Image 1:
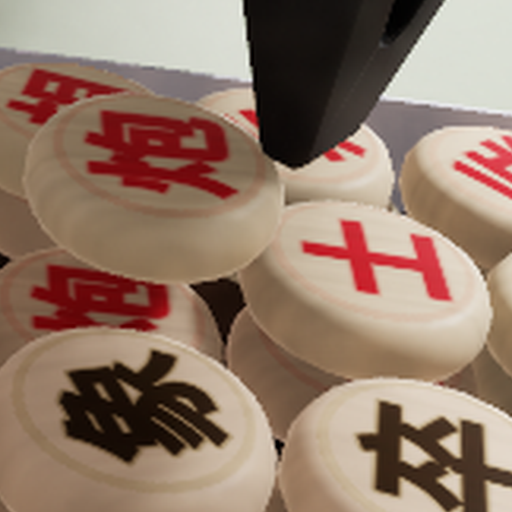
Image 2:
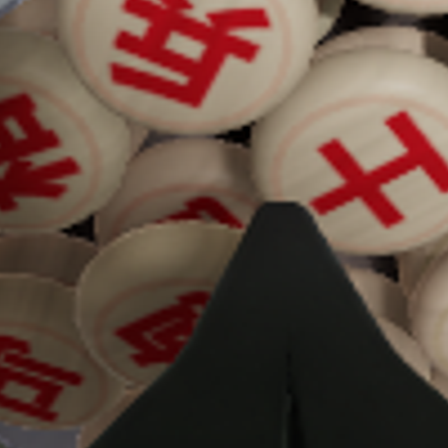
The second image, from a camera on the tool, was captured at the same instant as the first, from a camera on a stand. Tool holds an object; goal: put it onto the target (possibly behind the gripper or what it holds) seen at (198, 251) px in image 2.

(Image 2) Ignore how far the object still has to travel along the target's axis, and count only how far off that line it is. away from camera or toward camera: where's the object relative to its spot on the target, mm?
toward camera, 3.9 mm
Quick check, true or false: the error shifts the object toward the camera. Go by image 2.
True
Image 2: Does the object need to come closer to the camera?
No.
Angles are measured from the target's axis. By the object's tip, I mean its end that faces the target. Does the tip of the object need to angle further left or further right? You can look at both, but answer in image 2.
Further right
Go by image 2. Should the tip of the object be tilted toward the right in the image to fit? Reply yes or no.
yes
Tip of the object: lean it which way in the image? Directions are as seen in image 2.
Right
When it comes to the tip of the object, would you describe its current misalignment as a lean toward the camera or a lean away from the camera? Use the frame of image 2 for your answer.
Toward
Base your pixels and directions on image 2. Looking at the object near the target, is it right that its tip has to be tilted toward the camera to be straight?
No
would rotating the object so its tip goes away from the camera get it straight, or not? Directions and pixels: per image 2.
yes
